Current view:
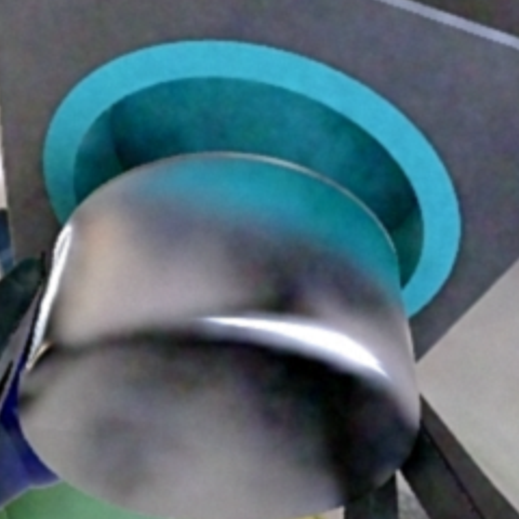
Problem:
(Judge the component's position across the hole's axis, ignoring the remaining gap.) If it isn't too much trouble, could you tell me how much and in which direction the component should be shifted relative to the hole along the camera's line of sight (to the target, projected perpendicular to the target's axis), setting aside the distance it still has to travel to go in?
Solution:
8.0 mm toward the camera

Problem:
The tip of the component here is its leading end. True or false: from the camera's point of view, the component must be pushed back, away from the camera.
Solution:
False

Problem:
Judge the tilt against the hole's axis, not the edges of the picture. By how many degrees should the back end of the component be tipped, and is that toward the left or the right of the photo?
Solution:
10°, toward the left.

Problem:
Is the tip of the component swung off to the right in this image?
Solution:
No.

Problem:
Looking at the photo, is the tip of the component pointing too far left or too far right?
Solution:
It's pointing too far left.

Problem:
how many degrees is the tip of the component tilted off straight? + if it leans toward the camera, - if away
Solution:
-8°

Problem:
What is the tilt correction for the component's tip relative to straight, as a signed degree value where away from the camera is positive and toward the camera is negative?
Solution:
-8°
